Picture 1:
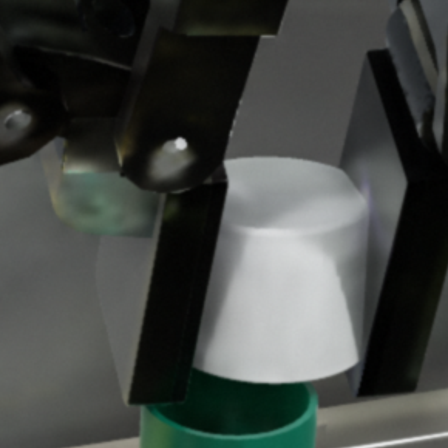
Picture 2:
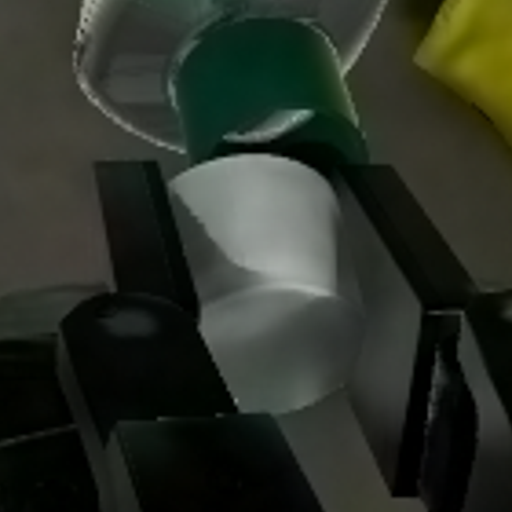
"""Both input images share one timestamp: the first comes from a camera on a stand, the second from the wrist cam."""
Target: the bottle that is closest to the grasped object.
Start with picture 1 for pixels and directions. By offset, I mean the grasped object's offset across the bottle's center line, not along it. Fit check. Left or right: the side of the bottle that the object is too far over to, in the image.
Right

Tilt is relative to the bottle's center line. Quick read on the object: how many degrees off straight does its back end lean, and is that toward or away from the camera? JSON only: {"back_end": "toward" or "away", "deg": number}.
{"back_end": "away", "deg": 4}

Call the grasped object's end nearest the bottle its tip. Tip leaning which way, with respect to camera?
Toward the camera.

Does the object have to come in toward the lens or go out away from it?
in

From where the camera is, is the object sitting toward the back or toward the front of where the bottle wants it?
back

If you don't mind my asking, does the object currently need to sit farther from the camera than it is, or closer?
closer
